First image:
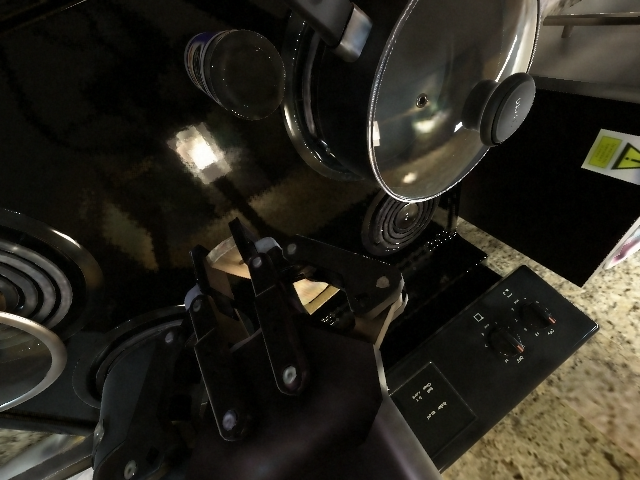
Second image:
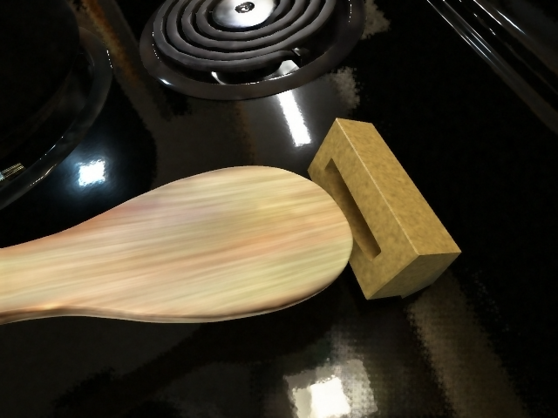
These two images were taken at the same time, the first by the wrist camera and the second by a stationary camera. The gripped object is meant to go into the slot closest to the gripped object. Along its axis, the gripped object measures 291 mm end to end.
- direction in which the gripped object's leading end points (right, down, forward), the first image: [0.20, 0.29, 0.94]
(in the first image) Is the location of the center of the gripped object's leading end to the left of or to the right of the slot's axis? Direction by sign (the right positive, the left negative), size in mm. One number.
-2.6
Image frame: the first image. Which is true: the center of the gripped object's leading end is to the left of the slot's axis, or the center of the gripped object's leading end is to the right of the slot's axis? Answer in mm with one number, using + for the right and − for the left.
-2.6
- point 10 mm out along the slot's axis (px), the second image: (328,207)
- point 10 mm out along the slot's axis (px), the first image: (319,290)
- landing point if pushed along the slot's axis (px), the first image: (317,294)
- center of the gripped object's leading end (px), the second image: (340,213)
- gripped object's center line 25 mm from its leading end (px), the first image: (314,292)
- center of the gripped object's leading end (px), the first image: (317,293)
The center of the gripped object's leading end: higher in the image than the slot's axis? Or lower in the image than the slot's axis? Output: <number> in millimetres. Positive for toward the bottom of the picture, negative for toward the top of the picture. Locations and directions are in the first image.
4.9
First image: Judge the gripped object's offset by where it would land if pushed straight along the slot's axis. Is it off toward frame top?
No
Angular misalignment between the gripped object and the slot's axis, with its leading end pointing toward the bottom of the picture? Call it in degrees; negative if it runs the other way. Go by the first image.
0
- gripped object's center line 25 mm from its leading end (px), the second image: (286,224)
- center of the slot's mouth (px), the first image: (319,291)
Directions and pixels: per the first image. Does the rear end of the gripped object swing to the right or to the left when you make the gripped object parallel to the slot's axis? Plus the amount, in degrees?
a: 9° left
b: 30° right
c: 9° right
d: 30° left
c
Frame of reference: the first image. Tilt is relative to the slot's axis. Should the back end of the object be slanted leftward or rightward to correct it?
It should be slanted rightward.
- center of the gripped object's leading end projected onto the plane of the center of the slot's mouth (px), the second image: (354,213)
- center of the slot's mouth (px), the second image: (347,207)
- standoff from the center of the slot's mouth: 7.5 mm
